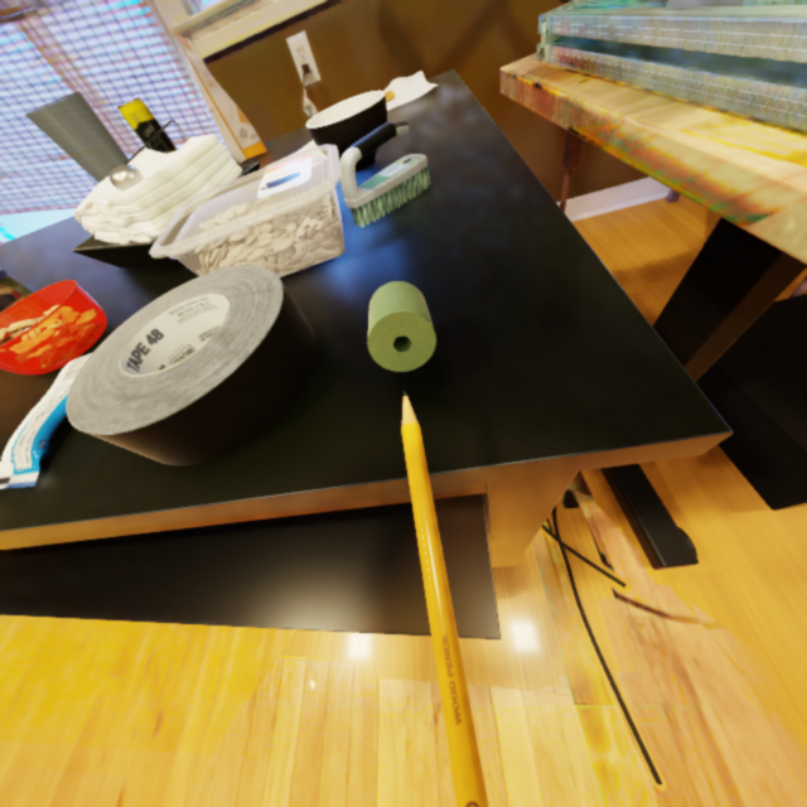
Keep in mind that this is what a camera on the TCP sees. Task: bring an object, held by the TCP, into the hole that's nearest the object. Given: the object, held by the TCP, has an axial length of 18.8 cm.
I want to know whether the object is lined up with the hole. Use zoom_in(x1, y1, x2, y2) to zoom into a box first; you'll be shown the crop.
zoom_in(300, 300, 460, 460)
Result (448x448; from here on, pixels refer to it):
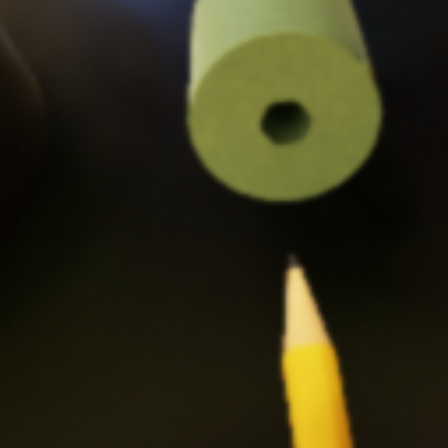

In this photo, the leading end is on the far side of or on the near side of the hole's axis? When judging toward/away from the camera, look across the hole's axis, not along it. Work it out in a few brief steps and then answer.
Leading end at (292, 254), hole at (285, 123)
Gap along the axis ≈ 32.7 mm
Pushed straight in, it lands at (279, 142)
Its miss has a component of 18.4 px to the far side
Scale that way ≈ 4.75 px/mm
Offset = 18.4 / 4.75 = 3.9 mm
So: far side

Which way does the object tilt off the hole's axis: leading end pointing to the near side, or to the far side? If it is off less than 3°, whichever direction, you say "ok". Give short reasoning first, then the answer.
Leading end at (292, 254)
20 mm back along its center line: (311, 373)
If it were straight, that would be at (302, 347)
The difference has a component of 33.7 px to the far side
At about 4.85 px/mm, that's 33.7 / 4.85 = 6.9 mm
Its rear end leans asin(6.9 / 20) = 20° that way, so its leading end points to the near side
So: near side

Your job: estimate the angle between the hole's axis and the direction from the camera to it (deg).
31°
